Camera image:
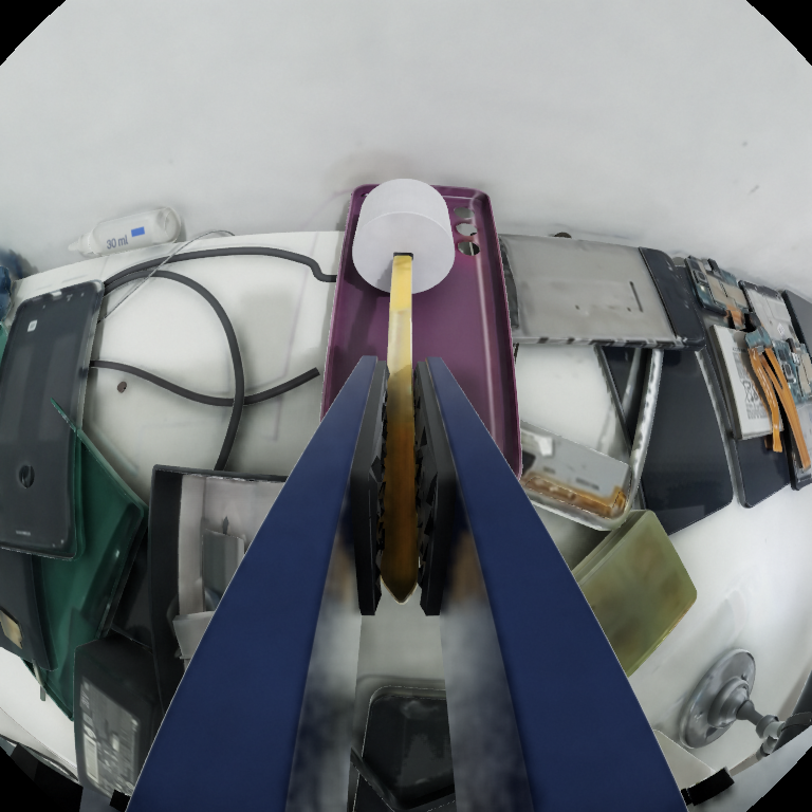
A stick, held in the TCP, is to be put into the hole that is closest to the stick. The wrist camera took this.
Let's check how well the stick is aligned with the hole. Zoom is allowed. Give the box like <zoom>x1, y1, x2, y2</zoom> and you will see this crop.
<zoom>340, 230, 450, 340</zoom>
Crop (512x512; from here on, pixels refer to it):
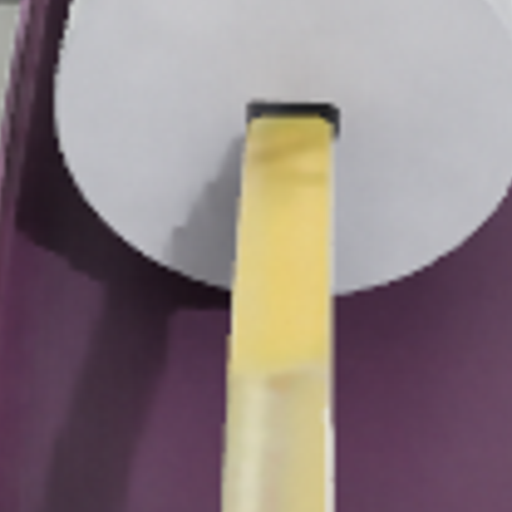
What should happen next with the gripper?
Swing the stick's tail end 7 degrees away from the camera, pivoting on its leading end. Roll it 7 degrees clockwise, as seen from its tail end. Then guide it straight in.
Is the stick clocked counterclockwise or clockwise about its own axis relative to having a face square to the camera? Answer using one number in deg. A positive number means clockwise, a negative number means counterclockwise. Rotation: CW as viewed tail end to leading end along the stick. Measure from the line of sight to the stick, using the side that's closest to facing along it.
-5
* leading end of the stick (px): x=289, y=129
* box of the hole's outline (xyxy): [245, 100, 341, 142]
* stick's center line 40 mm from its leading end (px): x=282, y=444
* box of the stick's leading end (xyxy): [246, 111, 331, 147]
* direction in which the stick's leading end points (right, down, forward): [0.00, -0.78, 0.63]
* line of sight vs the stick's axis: 28 degrees
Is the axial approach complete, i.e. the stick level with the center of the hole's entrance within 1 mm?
yes
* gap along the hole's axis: 0.4 mm
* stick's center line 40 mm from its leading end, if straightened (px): x=279, y=500
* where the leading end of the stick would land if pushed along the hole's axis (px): x=289, y=126
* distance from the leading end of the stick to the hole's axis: 0.5 mm
